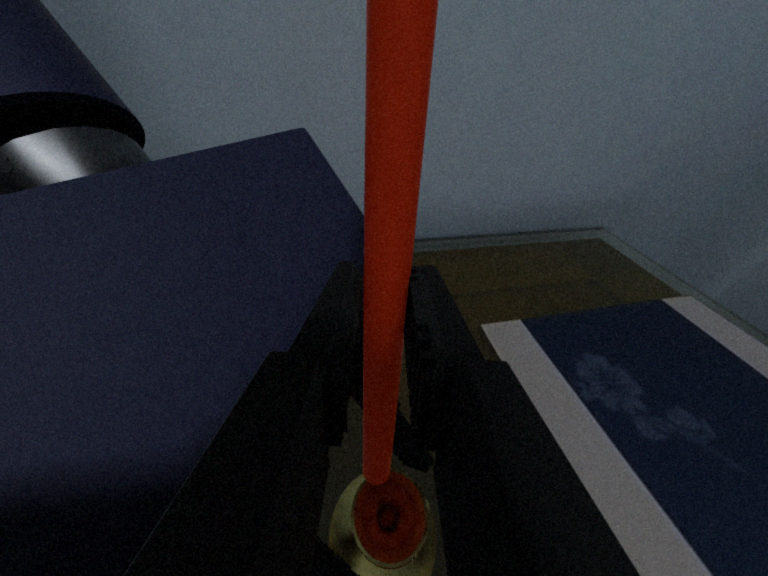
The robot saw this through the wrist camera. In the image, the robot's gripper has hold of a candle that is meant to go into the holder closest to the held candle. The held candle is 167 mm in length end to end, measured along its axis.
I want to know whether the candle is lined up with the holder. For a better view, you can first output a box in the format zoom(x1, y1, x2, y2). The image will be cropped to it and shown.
zoom(230, 346, 460, 576)
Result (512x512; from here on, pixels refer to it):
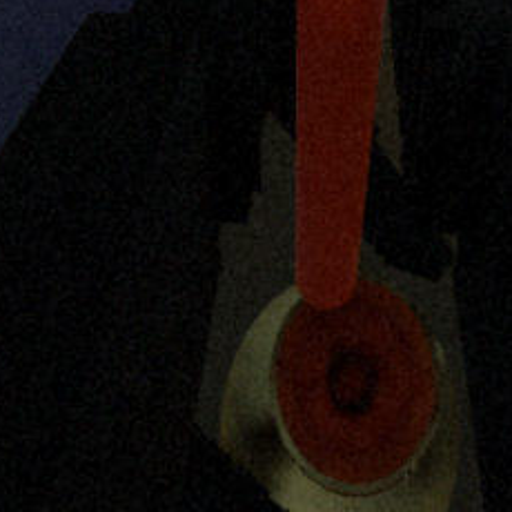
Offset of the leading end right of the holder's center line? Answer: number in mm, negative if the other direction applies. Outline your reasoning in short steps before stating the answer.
Leading end at (326, 276), holder at (355, 371)
Gap along the axis ≈ 24.4 mm
Pushed straight in, it lands at (323, 307)
Its miss has a component of 32.6 px left
Scale that way ≈ 4.78 px/mm
Offset = 32.6 / 4.78 = 6.8 mm
Answer: -6.8
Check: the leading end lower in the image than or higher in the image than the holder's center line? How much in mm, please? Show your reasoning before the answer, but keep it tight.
Leading end at (326, 276), holder at (355, 371)
Gap along the axis ≈ 24.4 mm
Pushed straight in, it lands at (323, 307)
Its miss has a component of 63.4 px up in the image
Scale that way ≈ 6.01 px/mm
Offset = 63.4 / 6.01 = 10.5 mm
Answer: 10.5 mm higher
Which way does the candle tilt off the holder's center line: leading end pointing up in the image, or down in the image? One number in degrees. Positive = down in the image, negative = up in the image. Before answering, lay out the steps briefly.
Leading end at (326, 276)
50 mm back along its center line: (335, 103)
If it were straight, that would be at (336, 171)
The difference has a component of 71.0 px up in the image
At about 7.31 px/mm, that's 71.0 / 7.31 = 9.7 mm
Its tail end leans asin(9.7 / 50) = 11° that way, so its leading end points down in the image
Answer: 11
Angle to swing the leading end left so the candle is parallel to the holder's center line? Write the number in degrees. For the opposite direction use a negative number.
0
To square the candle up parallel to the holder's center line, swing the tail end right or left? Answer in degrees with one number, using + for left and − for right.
0
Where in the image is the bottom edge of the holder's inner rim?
(356, 479)
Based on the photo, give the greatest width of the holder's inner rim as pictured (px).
198
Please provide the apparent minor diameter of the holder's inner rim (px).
152
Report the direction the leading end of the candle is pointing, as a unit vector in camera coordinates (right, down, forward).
[-0.04, 0.85, 0.52]
